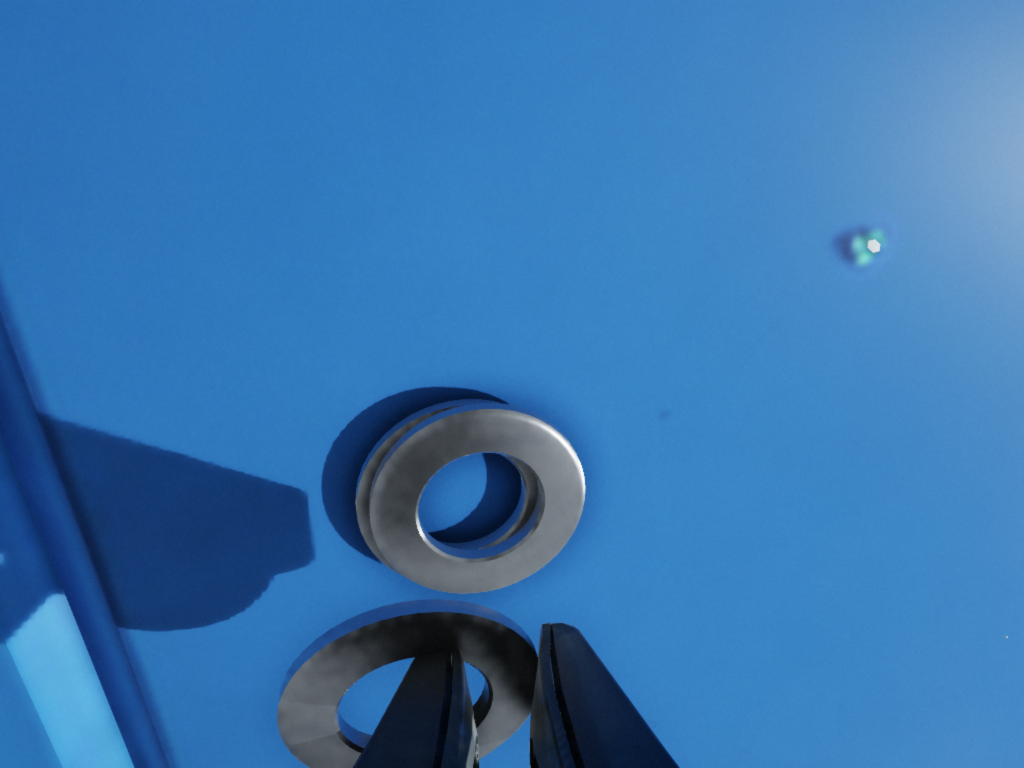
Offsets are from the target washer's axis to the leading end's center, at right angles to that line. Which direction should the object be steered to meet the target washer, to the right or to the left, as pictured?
It should be steered to the right.
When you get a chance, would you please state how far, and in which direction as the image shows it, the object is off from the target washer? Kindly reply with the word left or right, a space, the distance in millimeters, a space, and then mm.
left 13.3 mm
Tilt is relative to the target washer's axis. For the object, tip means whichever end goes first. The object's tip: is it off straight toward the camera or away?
Toward, by 7°.
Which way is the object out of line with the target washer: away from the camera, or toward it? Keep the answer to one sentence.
It is out of line away from the camera.
